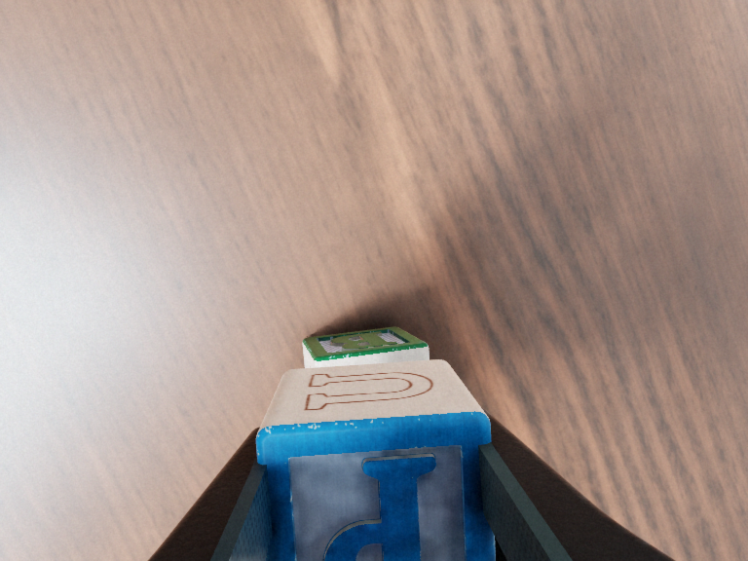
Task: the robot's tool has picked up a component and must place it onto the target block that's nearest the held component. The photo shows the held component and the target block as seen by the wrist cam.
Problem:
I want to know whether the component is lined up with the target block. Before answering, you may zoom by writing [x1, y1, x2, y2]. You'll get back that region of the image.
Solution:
[60, 141, 480, 561]
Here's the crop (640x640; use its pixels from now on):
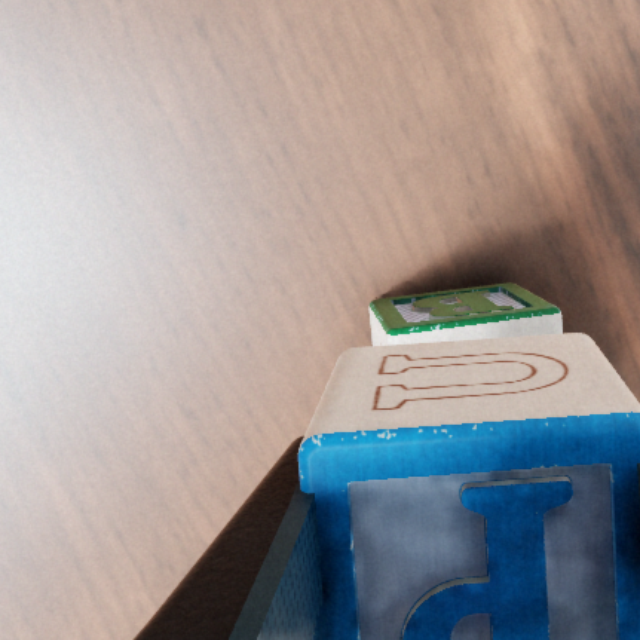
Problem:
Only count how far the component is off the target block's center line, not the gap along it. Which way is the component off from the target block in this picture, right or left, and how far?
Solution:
Left, 11 mm
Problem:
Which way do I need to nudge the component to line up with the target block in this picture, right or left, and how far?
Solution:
Right, 11 mm
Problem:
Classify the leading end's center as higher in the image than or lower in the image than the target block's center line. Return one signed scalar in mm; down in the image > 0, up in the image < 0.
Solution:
-6
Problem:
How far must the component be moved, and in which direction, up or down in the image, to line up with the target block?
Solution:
6 mm down
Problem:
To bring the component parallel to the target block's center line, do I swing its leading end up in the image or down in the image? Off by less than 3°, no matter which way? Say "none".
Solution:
none
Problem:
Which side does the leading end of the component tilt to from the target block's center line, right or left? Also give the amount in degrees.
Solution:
Right, 10.8°
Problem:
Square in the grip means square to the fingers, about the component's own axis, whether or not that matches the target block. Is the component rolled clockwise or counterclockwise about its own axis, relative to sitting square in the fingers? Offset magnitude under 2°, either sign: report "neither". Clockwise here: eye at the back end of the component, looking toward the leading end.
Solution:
neither
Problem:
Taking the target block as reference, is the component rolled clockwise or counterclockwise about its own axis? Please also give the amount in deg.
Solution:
Clockwise, 1.6°
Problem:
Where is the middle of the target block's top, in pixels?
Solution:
(485, 407)
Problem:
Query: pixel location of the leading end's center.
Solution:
(473, 461)
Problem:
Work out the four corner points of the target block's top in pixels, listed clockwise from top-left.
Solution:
(388, 330), (562, 306), (576, 479), (405, 510)
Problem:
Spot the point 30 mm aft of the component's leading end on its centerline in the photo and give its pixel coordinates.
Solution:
(487, 596)
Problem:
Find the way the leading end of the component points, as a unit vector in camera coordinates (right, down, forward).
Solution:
[-0.05, -0.10, 0.99]
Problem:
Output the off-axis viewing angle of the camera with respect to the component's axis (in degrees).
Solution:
21.8°
